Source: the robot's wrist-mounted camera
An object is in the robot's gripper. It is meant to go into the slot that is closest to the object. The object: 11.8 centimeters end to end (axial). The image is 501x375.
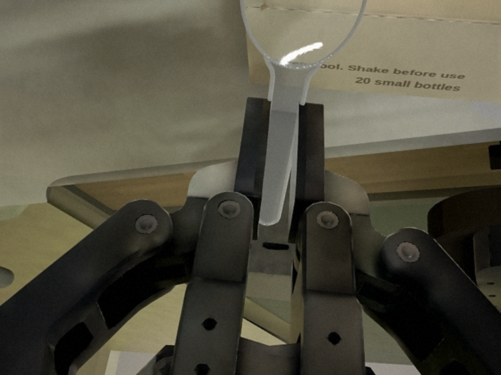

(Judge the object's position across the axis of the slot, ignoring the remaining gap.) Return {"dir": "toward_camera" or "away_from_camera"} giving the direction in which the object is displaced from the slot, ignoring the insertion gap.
{"dir": "away_from_camera"}
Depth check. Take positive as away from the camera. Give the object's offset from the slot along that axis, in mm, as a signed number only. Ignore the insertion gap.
+2.3
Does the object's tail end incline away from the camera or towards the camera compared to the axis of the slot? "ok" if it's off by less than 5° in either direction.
Away
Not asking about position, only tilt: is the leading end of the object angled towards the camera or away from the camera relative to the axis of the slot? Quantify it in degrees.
Towards, 11°
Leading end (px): [265, 223]
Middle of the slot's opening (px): [275, 246]
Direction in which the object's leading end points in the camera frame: [-0.07, 0.59, 0.80]
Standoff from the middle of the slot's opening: 17.5 mm
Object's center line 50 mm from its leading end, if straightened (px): [275, 164]
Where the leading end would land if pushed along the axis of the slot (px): [263, 238]
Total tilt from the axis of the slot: 11°
